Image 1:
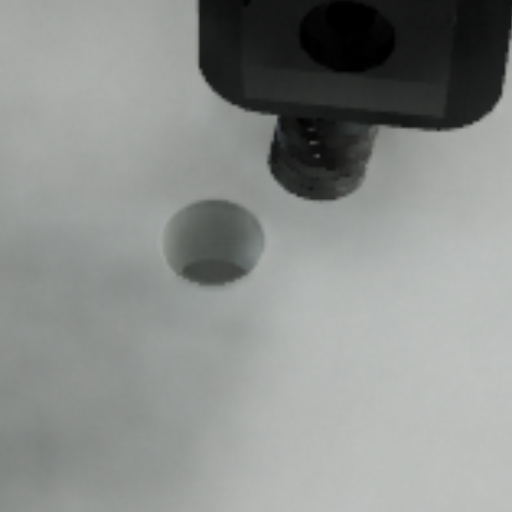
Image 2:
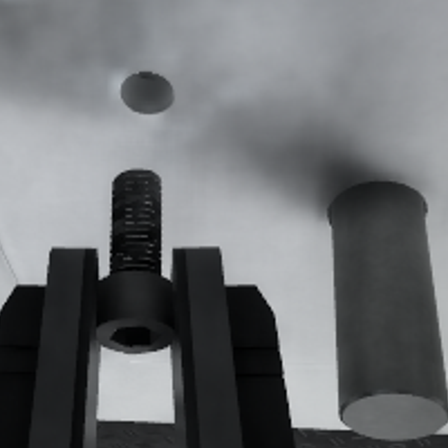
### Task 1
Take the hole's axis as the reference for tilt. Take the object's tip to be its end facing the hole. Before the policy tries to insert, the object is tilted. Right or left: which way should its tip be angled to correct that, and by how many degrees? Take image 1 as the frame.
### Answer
Right, 8 degrees
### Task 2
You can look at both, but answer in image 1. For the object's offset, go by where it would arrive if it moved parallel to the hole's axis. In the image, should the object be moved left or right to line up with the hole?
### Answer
Left
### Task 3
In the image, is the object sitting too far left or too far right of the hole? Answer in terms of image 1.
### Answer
Right
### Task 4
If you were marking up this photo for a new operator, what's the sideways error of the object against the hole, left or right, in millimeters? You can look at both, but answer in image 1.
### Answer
Right, 8.7 mm
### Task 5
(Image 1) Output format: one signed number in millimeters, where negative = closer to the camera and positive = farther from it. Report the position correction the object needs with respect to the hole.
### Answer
1.1
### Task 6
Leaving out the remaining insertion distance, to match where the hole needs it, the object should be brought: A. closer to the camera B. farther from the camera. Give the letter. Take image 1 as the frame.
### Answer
B
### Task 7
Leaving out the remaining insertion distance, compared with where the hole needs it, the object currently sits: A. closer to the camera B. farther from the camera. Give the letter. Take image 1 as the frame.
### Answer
A
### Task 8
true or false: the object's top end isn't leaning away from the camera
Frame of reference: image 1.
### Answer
false
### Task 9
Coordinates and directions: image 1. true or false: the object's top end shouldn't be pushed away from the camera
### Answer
true
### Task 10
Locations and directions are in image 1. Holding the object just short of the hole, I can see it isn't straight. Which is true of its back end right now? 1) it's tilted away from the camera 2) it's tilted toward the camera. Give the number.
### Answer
1
